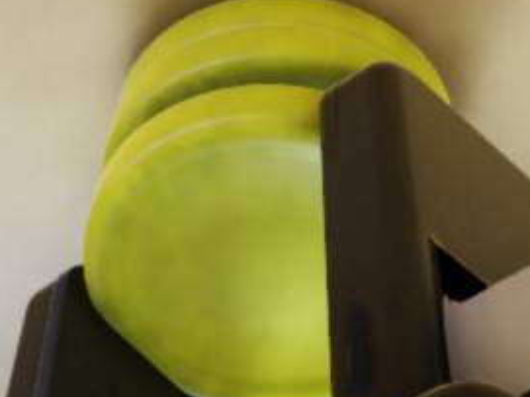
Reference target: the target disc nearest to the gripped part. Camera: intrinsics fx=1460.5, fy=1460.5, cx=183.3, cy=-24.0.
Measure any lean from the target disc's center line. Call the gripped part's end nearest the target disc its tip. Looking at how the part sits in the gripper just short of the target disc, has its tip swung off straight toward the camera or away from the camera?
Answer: Its tip has swung 5° away from the camera.

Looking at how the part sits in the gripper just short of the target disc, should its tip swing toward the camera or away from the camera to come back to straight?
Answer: Its tip should swing 5° toward the camera.

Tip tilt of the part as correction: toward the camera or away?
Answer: As correction, the tip should be tilted 5° toward the camera.
